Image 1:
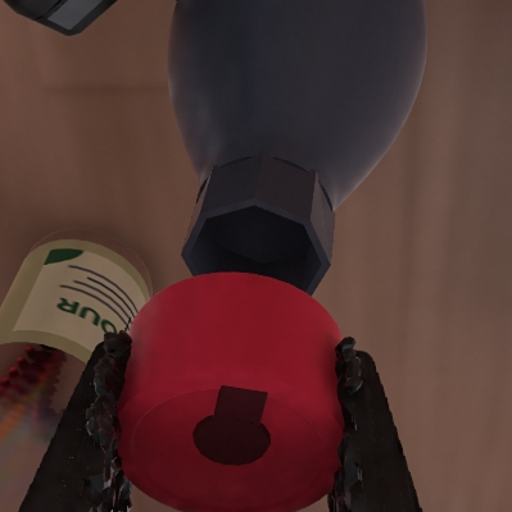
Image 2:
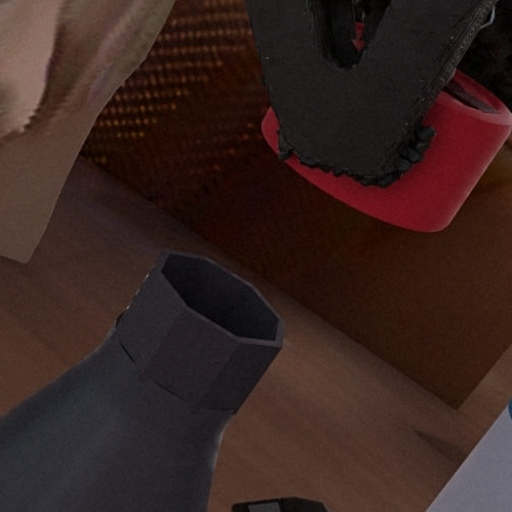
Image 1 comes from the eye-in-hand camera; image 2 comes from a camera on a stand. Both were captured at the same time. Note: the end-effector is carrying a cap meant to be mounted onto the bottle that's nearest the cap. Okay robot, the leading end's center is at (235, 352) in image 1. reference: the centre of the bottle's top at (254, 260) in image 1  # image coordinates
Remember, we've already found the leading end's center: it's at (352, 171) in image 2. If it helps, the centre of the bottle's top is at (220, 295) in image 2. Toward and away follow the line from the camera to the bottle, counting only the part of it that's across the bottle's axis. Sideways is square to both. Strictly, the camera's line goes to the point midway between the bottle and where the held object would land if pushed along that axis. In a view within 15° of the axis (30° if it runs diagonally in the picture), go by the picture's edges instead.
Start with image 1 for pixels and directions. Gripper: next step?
Tilt the cap's back end 4.9 degrees left, pivoting on its leading end. Shift the cap 7 mm away from the camera. Then push it straight on.
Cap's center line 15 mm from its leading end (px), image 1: (229, 431)
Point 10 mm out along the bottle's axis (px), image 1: (247, 296)
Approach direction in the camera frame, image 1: [0.18, -0.64, 0.75]
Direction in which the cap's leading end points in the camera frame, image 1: [0.10, -0.66, 0.75]
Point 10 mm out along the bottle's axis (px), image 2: (251, 249)
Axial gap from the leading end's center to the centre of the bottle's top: 31 mm
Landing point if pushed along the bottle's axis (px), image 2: (250, 323)
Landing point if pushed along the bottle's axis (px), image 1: (259, 228)
